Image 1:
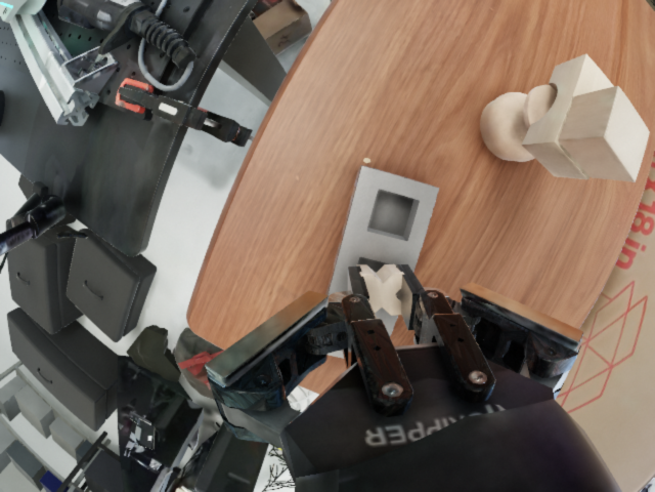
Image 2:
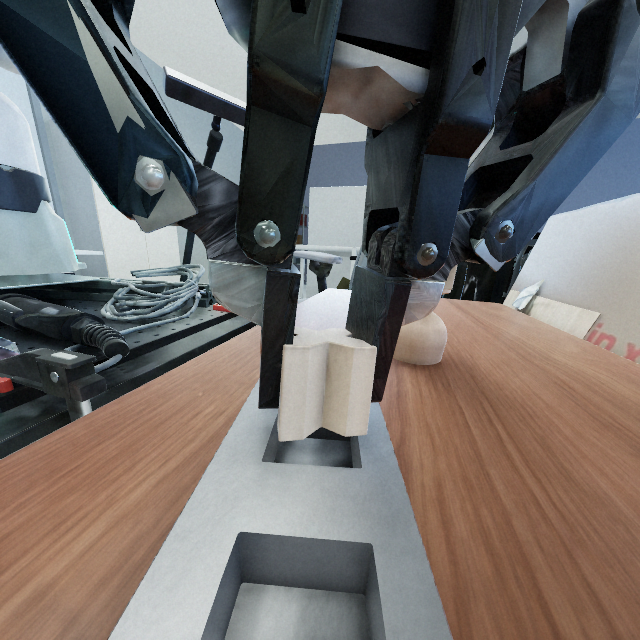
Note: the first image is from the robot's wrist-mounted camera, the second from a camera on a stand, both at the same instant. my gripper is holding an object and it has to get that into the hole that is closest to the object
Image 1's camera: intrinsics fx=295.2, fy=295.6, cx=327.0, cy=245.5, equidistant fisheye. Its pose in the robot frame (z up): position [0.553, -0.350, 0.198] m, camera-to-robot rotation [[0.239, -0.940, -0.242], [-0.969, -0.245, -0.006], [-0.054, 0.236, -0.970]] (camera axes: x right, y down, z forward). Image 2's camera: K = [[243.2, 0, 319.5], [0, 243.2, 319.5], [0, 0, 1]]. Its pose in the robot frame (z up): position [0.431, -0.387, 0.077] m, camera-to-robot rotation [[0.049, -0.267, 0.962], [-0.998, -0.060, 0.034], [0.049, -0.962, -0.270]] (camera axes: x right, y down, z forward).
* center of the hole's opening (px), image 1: [373, 281]
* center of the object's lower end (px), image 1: [375, 283]
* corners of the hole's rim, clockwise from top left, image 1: [359, 256], [399, 266], [387, 304], [348, 294]
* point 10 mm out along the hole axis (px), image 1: [375, 286]
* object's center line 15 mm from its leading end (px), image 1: [379, 290]
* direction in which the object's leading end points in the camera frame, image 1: [0.00, -0.13, 0.99]
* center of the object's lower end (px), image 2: [316, 414]
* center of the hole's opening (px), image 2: [314, 430]
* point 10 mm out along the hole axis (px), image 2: [316, 402]
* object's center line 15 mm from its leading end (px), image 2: [319, 367]
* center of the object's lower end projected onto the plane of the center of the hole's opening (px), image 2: [315, 429]
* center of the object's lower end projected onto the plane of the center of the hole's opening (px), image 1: [374, 280]
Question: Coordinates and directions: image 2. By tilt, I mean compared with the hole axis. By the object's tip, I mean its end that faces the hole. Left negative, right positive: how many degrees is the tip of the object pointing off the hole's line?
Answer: -2°
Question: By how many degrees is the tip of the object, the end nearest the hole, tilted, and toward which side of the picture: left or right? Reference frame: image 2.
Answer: 2° to the left
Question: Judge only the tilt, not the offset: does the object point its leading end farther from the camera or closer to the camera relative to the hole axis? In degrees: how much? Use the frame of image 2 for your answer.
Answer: 7° closer
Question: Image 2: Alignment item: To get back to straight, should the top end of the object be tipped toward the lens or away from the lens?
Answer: The top end should be tipped 7° toward the lens.
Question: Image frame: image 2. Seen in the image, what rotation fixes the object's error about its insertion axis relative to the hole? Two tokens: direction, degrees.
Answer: clockwise 15
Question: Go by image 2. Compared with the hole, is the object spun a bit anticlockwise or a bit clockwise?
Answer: anticlockwise
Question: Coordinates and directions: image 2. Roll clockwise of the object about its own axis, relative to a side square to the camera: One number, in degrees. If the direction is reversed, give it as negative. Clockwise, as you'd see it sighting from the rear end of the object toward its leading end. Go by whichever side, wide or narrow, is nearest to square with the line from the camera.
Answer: -14
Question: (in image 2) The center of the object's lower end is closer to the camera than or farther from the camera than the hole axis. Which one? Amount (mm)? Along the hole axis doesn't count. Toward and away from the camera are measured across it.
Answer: 0.4 mm farther
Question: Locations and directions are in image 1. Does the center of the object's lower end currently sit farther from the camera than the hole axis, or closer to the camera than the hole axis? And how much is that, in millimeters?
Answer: 0.3 mm closer
